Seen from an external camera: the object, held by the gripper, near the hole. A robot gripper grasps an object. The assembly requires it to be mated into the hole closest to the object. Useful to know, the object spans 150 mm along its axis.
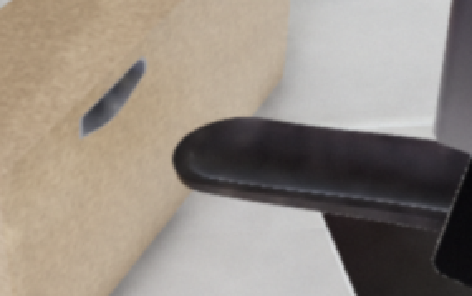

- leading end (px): (180, 145)
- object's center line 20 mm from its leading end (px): (274, 162)
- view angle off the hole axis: 65.9 degrees
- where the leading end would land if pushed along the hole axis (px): (92, 115)
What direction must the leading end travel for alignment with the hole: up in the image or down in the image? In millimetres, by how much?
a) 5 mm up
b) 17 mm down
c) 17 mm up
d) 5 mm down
a
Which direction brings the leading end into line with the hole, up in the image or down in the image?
up
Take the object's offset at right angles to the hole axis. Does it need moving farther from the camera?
Yes.
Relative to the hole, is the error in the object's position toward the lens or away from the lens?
Toward the lens
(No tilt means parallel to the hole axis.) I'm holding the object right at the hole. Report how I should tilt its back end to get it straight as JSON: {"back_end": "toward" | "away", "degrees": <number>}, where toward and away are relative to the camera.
{"back_end": "away", "degrees": 9.1}
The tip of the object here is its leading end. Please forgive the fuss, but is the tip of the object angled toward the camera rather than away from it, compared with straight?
No
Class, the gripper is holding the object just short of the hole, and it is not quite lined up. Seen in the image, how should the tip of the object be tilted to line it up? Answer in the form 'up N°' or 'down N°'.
up 8.3°
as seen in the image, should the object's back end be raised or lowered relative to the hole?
it should be lowered.
